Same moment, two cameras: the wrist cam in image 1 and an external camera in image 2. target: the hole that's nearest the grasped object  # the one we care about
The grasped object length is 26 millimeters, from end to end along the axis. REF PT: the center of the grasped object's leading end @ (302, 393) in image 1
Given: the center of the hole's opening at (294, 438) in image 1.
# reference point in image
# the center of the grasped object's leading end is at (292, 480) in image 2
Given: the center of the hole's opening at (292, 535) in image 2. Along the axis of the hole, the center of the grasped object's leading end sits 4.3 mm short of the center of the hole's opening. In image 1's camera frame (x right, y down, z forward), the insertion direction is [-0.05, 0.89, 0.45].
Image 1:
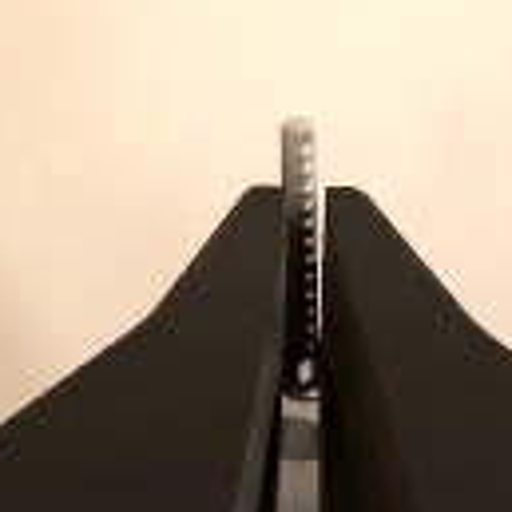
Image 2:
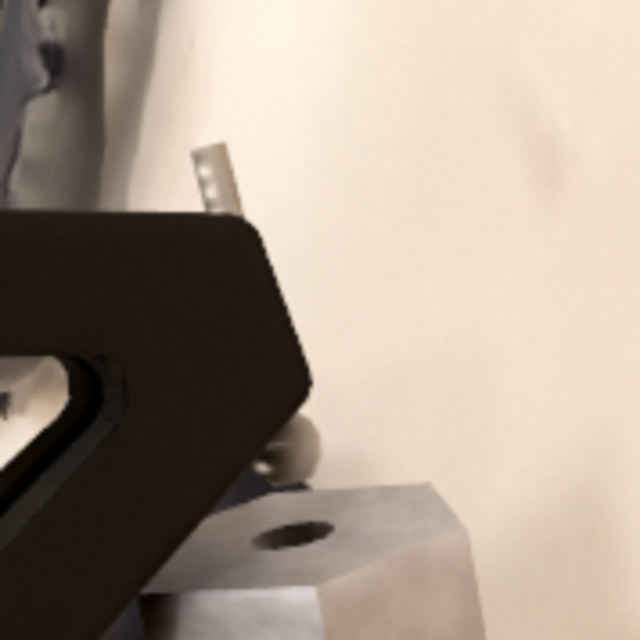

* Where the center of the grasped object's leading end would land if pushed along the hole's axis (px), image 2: (302, 533)
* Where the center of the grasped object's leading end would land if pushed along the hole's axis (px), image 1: (297, 433)
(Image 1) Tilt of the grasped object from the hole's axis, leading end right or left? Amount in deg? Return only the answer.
Right, 5°
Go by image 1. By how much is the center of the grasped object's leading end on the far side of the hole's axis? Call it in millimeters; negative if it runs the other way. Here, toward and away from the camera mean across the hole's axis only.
1
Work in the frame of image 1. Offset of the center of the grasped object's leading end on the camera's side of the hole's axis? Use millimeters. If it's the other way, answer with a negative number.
-1
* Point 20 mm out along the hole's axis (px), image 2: (243, 282)
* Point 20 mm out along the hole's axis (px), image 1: (317, 239)
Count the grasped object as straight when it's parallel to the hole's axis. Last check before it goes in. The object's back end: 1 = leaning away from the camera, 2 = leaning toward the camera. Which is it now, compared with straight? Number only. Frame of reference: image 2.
1
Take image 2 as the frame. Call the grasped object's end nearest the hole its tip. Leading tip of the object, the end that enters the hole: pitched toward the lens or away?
Toward the lens
